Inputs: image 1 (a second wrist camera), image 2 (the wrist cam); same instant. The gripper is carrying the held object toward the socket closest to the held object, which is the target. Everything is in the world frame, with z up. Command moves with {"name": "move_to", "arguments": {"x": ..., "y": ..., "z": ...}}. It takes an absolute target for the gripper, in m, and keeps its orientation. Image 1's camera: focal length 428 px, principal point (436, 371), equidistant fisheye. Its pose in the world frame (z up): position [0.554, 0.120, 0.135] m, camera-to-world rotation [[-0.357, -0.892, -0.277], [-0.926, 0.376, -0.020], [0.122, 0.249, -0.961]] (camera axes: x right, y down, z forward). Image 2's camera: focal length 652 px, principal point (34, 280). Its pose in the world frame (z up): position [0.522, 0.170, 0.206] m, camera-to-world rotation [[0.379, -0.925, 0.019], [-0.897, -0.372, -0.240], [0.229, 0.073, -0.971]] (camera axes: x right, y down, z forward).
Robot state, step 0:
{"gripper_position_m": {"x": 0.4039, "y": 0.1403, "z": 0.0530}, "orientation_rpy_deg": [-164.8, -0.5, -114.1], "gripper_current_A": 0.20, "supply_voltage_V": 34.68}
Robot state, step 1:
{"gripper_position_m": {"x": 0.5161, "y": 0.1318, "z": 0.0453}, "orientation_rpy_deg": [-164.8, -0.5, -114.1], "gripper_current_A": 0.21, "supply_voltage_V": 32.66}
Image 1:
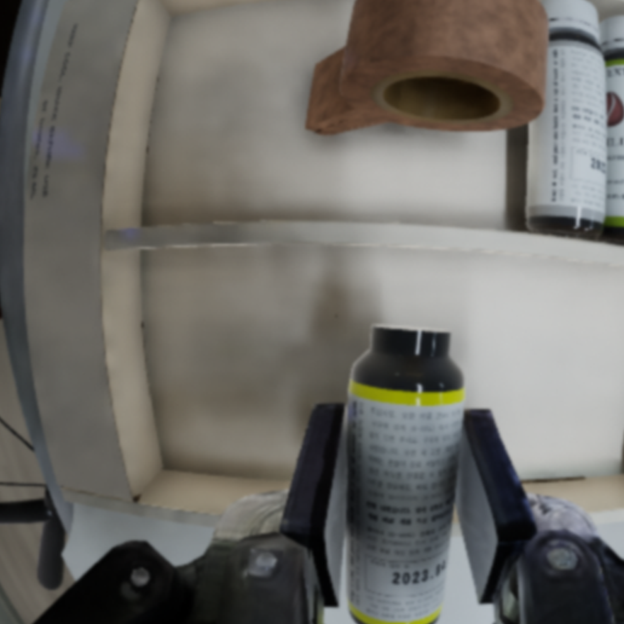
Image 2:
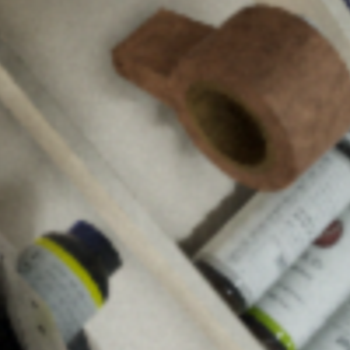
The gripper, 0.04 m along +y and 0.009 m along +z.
{"name": "move_to", "arguments": {"x": 0.5161, "y": 0.1718, "z": 0.0543}}
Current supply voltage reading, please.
32.66 V
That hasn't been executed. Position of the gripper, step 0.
{"x": 0.4039, "y": 0.1403, "z": 0.0530}
